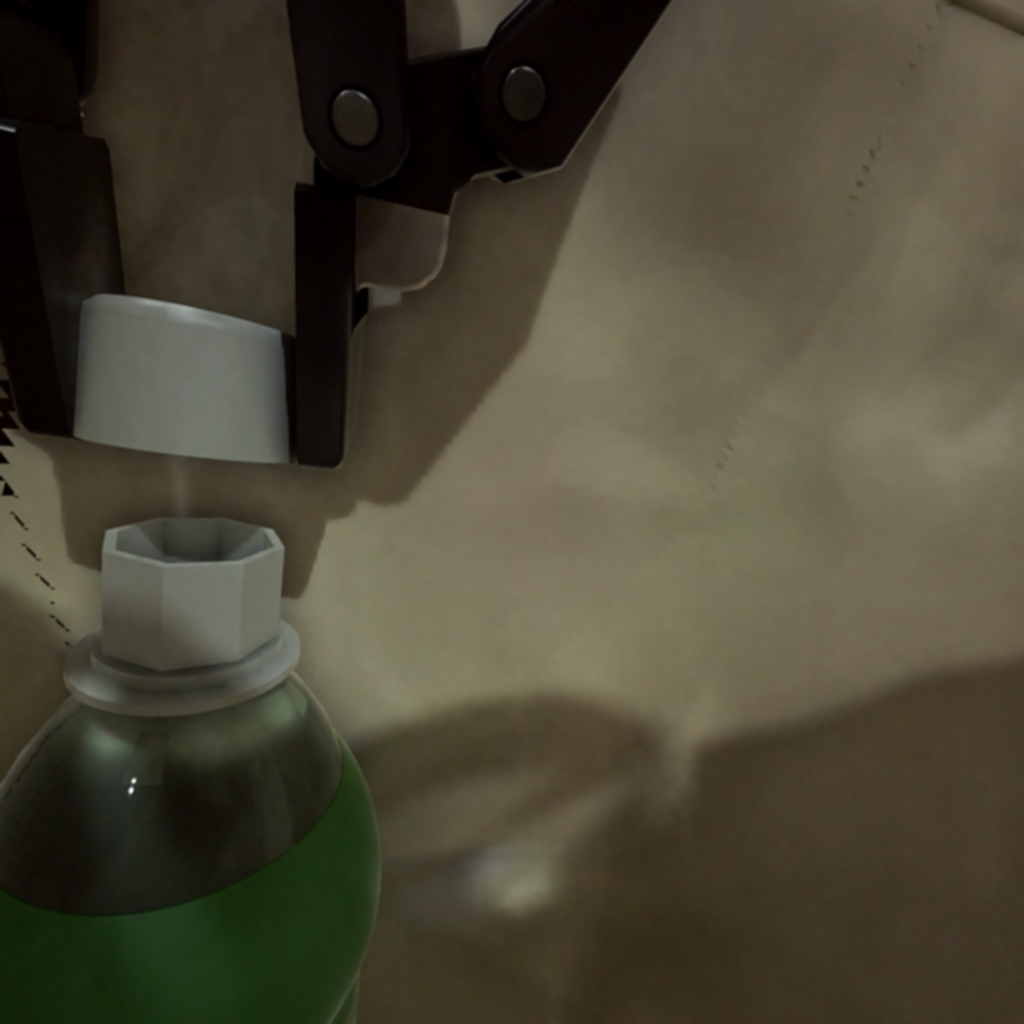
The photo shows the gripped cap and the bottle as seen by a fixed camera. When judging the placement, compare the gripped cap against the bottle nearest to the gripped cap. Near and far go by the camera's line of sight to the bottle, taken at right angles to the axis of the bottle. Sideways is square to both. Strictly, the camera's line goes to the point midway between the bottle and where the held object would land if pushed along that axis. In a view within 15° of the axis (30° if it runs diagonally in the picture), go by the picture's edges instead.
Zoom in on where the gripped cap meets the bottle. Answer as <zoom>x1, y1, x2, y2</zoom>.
<zoom>0, 220, 440, 660</zoom>
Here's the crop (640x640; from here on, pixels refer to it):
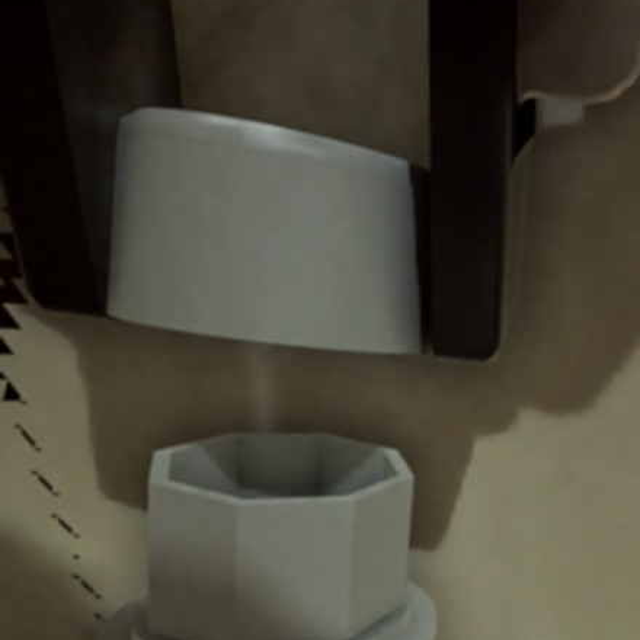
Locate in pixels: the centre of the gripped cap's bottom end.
[287, 332]
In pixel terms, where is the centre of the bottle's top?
[289, 463]
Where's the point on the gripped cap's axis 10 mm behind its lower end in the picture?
[295, 238]
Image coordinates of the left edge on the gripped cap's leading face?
[109, 311]
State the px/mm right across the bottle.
11.0
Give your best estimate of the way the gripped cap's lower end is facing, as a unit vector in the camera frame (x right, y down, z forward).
[-0.15, 0.98, 0.12]
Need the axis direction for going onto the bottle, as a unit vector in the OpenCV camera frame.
[-0.18, 0.96, 0.22]
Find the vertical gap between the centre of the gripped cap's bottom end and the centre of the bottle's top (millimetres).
13 mm
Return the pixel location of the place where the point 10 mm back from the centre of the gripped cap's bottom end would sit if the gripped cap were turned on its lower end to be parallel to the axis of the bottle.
[292, 238]
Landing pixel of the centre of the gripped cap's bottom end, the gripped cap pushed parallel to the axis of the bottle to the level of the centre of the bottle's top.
[282, 446]
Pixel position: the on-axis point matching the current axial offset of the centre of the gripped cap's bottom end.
[295, 342]
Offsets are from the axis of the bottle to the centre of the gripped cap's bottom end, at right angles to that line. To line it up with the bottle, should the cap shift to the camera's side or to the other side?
the camera's side
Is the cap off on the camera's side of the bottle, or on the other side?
the other side
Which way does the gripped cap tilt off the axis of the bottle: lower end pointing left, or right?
left
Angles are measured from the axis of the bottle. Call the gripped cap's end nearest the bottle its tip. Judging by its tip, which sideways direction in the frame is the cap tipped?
Left
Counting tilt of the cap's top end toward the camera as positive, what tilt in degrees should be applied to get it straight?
5.9°
